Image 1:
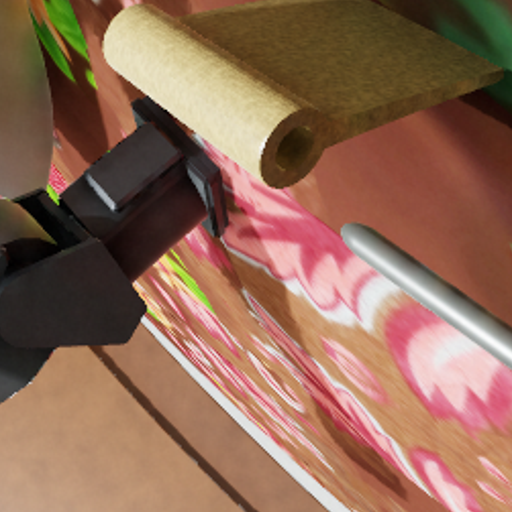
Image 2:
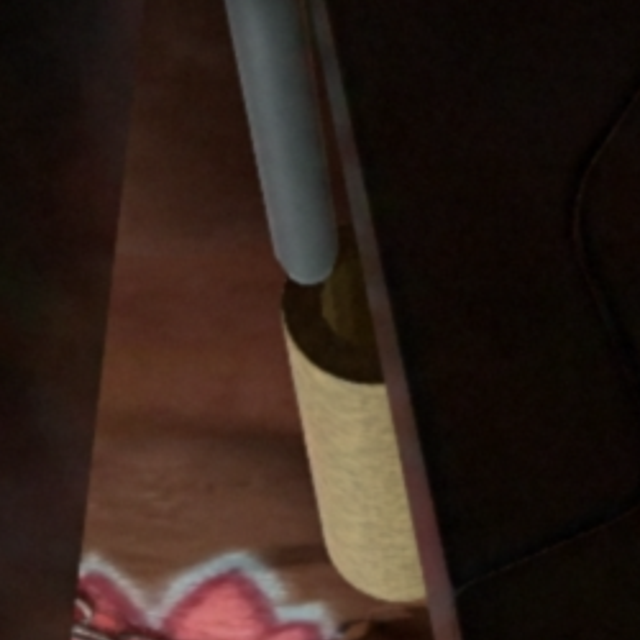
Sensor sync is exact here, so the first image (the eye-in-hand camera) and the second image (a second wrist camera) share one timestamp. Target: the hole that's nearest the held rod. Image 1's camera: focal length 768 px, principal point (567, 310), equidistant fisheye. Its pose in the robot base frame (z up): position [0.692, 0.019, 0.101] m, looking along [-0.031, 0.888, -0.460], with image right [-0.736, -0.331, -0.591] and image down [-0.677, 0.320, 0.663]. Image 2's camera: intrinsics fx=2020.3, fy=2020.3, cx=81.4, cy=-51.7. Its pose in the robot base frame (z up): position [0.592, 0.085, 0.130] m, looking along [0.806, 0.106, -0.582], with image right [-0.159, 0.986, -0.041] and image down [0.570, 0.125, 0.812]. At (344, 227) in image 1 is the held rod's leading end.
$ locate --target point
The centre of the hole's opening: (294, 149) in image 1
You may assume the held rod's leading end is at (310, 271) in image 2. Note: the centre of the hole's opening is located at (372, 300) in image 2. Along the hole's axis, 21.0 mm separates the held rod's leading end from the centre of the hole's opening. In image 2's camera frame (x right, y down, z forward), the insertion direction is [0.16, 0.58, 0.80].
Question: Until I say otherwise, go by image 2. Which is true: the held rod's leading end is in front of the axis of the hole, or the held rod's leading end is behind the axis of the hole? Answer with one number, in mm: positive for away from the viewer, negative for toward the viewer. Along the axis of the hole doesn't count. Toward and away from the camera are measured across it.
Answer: -7
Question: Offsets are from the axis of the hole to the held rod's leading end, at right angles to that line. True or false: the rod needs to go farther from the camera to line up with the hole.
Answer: True
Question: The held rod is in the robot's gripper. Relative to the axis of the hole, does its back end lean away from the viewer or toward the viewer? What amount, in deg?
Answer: 0.4 degrees toward
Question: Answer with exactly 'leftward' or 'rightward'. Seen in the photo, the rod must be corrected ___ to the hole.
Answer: rightward
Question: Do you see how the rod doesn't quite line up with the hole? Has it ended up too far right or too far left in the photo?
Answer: It's ended up too far left.
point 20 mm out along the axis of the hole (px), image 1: (379, 207)
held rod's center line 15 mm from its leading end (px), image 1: (420, 282)
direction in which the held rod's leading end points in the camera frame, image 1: [-0.80, -0.54, 0.26]
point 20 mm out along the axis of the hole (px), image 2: (359, 182)
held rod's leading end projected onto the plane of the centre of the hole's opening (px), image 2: (329, 389)
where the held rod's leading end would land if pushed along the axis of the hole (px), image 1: (254, 161)
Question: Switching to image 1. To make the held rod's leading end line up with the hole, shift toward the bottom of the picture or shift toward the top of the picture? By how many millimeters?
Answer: 5 mm up
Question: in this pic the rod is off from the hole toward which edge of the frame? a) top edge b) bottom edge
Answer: b
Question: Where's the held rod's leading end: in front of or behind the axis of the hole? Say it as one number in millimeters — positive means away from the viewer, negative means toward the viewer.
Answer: -7
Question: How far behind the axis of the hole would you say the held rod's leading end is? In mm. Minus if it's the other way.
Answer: -7
